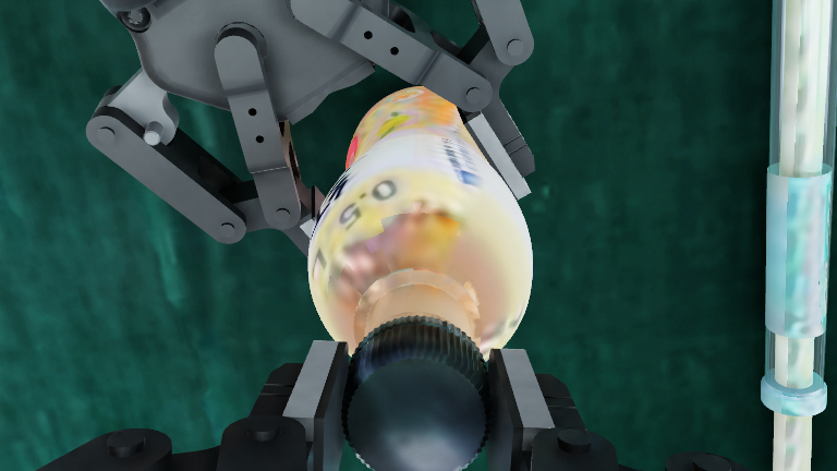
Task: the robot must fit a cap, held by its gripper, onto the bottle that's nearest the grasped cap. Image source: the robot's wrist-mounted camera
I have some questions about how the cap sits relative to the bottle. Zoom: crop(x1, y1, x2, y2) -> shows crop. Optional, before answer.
crop(290, 221, 540, 471)
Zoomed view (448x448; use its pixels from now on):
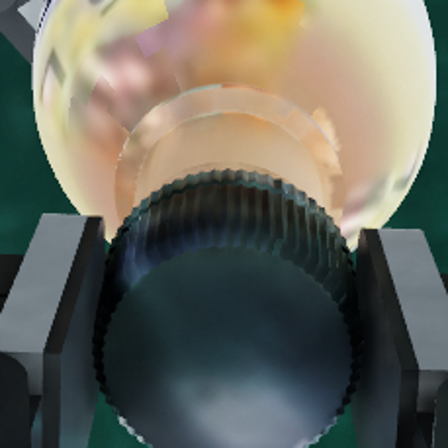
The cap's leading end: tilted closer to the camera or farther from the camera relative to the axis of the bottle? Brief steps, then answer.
If it were straight, the cap would be seen about 30° from end-on
It's seen about 27° from end-on
Its tail end leans 30 - 27 = 3° closer to the camera, so its leading end points farther from the camera
=> farther
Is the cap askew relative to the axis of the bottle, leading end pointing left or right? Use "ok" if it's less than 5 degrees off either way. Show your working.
Leading end at [229, 286]
10 mm back along its center line: [228, 328]
If it were straight, that would be at [227, 332]
The difference has a component of 0.2 px right
At about 9.02 px/mm, that's 0.2 / 9.02 = 0.0 mm
Its tail end leans asin(0.0 / 10) = 0° that way
=> ok
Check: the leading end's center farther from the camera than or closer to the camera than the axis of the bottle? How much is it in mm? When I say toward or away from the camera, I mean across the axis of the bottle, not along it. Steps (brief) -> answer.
Leading end at [229, 286], bottle at [227, 253]
Gap along the axis ≈ 7.4 mm
Pushed straight on, it lands at [230, 255]
Its miss has a component of 1.9 px farther from the camera
Scale that way ≈ 7.21 px/mm
Offset = 1.9 / 7.21 = 0.3 mm
=> farther, 0.3 mm
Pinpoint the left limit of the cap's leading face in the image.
[102, 282]
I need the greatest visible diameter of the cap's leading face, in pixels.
254 px
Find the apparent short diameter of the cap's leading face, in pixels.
229 px
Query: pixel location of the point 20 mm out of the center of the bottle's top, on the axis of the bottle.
[224, 343]
